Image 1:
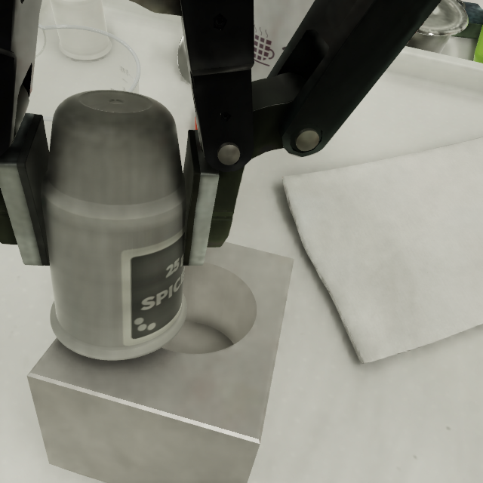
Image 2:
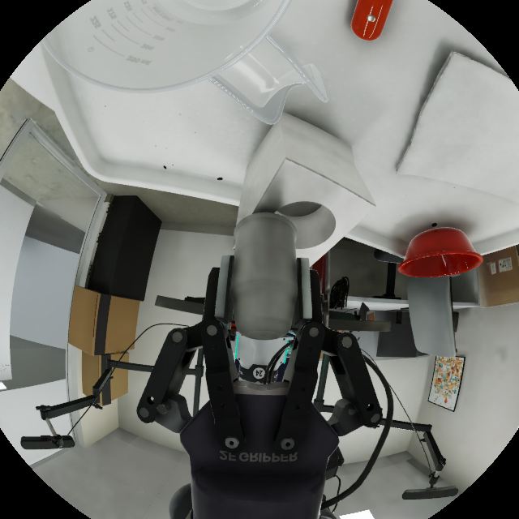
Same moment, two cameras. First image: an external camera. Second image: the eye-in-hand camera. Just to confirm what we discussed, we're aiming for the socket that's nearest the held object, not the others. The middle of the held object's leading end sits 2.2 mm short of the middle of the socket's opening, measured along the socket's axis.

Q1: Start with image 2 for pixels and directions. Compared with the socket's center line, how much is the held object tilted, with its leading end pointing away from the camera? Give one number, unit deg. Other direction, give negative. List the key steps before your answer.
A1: If it were straight, the held object would be seen about 48° from end-on
It's seen about 46° from end-on
Its rear end leans 48 - 46 = 2° nearer to the camera, so its leading end points further from the camera
Answer: 2
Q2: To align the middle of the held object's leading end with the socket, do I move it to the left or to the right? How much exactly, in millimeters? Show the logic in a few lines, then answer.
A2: Leading end at (265,234), socket at (302,227)
Gap along the axis ≈ 2.2 mm
Pushed straight in, it lands at (265,232)
Its miss has a component of 36.9 px to the left
Scale that way ≈ 1.41 px/mm
Offset = 36.9 / 1.41 = 26.2 mm
Answer: Right, 26.2 mm
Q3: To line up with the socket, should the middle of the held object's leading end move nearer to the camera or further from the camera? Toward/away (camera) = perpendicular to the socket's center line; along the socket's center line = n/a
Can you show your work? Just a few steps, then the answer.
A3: Image 2: leading end at (265,234), socket at (302,227)
Image 1: leading end at (121,311), socket at (193,301)
Let g be the gap along the axis, d the offset away from image 2's camera, and s the offset to the right in image 2
s ≈ -26.1 mm
In image 2 it looks 1.4 mm out along the axis: 0.73 g + 0.68 d + 0.08 s = 1.4
In image 1 it looks -5.7 mm out along the axis: 0.71 g - 0.67 d + 0.21 s = -5.7
Solving: g = 2.3 mm, d = 2.7 mm
Answer: Nearer
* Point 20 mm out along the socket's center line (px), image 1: (197,260)
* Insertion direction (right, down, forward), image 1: [-0.15, 0.80, 0.58]
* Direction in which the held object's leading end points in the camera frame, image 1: [-0.14, 0.82, 0.56]
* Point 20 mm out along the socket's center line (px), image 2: (304,250)
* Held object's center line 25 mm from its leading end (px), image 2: (264,263)
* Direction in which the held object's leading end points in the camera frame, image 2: [0.03, -0.80, 0.60]
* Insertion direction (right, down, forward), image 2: [0.04, -0.82, 0.58]
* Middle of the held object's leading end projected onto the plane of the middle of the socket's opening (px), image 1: (121,316)
